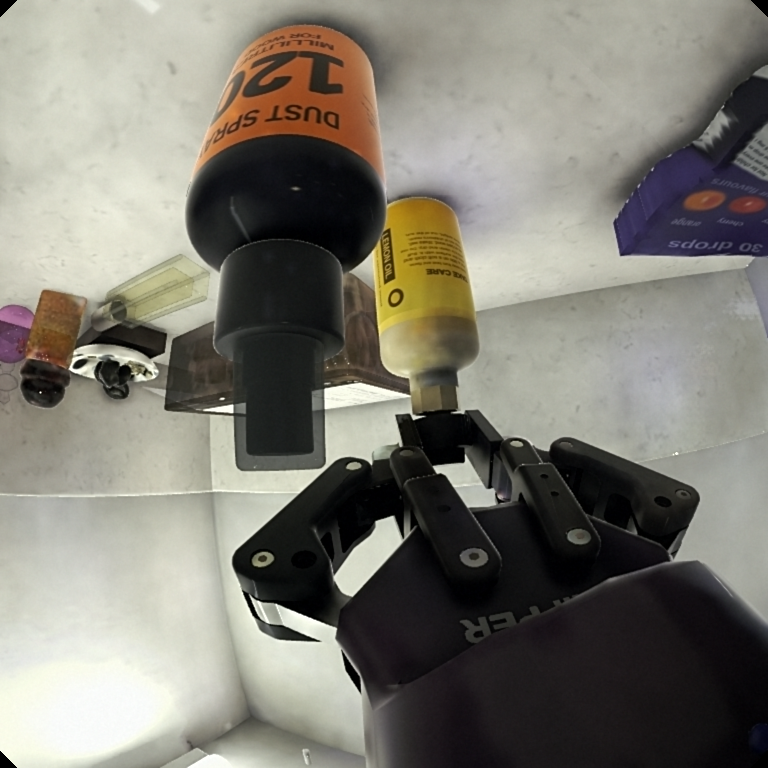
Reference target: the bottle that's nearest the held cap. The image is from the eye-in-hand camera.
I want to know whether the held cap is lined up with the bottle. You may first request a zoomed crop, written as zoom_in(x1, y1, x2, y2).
zoom_in(390, 370, 490, 470)
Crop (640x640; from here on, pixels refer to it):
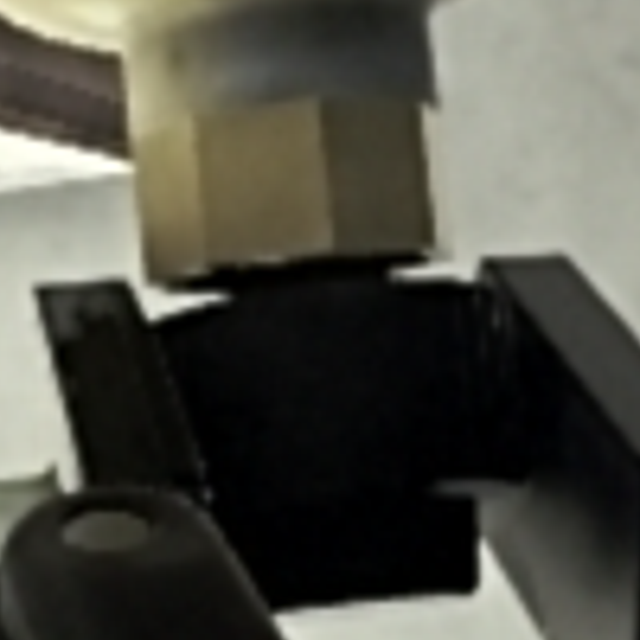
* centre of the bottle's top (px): [300, 273]
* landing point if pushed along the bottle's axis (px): [310, 273]
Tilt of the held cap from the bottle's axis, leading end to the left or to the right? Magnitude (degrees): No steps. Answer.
left, 1°
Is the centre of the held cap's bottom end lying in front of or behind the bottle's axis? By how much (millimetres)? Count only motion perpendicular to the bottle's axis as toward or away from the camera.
Unclear from this view: probably between 6 mm in front and 10 mm behind. I'd look again from closer, or from another side.
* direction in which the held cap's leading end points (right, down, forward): [-0.08, -0.95, 0.29]
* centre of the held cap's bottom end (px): [315, 320]
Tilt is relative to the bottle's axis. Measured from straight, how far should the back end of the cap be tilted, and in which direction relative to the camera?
5°, away from the camera
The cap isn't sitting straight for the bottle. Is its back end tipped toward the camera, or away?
Toward
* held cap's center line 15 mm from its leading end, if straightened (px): [336, 534]
